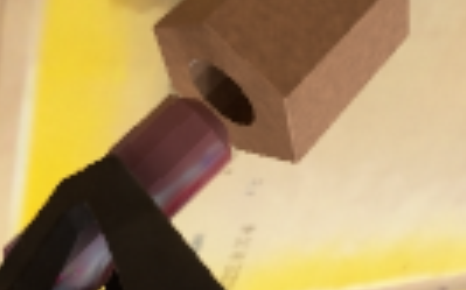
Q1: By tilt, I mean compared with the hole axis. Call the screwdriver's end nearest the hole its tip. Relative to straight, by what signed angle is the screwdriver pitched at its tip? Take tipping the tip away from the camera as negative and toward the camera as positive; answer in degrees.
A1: +8°

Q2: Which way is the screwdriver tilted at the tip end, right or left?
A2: Right

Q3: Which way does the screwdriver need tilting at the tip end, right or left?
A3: Left

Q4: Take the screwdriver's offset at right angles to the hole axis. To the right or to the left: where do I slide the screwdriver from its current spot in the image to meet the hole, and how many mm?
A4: To the left, 2.5 mm

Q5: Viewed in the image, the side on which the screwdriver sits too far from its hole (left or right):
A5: Right

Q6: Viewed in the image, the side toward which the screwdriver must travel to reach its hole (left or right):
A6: Left

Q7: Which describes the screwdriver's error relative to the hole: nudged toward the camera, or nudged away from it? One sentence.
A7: It's nudged toward the camera.

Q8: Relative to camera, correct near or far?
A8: Far

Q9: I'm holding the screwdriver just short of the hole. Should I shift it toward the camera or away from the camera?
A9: I should shift it away from the camera.
